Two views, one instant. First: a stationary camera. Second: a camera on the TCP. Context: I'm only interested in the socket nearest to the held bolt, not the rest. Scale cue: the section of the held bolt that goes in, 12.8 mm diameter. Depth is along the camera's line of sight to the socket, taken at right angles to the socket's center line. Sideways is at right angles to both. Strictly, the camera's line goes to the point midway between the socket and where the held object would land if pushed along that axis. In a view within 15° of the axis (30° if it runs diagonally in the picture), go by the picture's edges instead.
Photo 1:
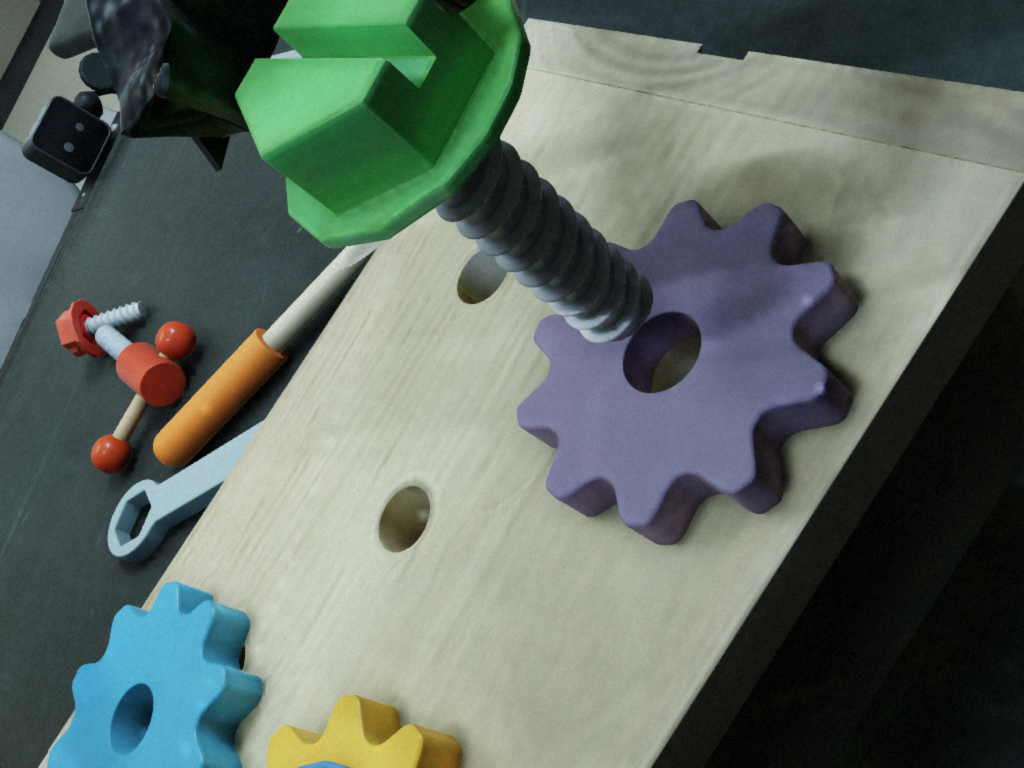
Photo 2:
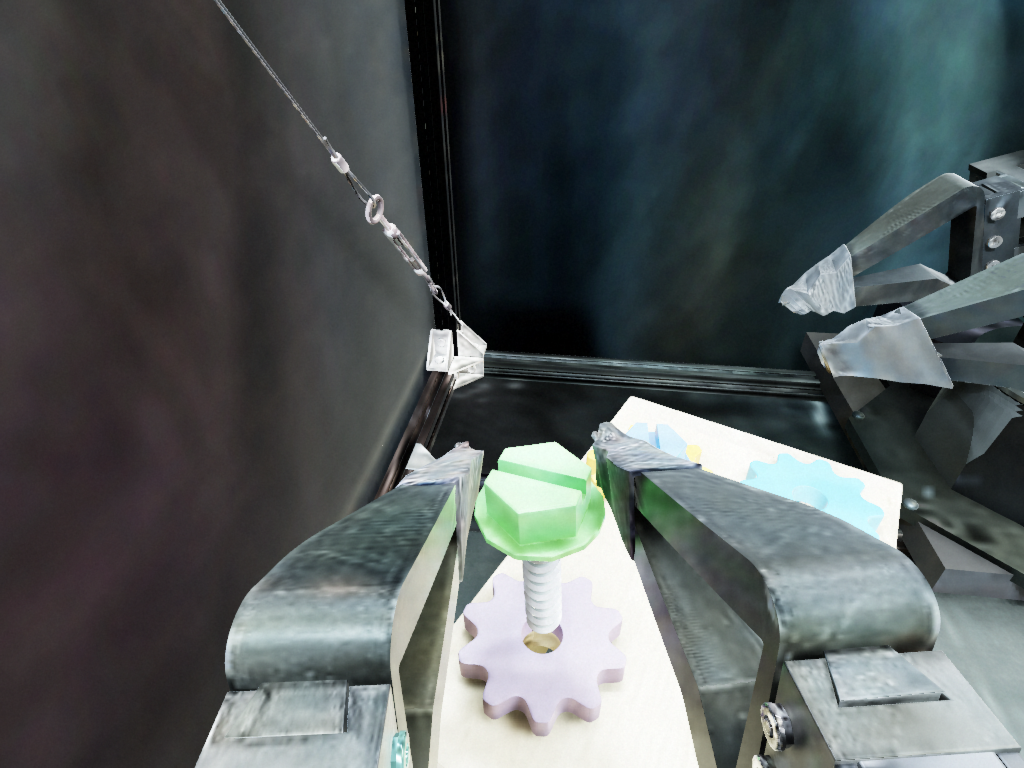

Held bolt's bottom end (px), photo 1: [620, 307]
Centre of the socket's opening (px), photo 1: [660, 351]
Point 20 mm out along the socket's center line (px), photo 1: [584, 287]
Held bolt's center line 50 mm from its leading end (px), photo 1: [386, 92]
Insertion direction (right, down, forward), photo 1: [0.61, 0.42, 0.67]
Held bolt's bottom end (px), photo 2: [543, 618]
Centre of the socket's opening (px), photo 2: [542, 633]
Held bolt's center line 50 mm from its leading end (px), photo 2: [539, 503]
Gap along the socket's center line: 10.9 mm
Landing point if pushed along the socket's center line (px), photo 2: [543, 638]
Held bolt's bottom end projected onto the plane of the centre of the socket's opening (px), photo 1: [660, 341]

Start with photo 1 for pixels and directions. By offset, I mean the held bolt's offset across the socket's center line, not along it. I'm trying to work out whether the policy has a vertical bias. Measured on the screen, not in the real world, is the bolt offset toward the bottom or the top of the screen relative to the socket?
Top

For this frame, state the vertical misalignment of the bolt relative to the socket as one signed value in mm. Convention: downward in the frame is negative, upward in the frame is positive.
+1.1 mm

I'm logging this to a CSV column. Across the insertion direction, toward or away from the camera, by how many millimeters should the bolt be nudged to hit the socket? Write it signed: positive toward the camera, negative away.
1.4

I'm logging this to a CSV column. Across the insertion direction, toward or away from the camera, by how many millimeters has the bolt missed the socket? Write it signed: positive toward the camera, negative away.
-1.4

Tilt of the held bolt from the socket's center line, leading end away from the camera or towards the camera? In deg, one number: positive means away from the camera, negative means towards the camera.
+2
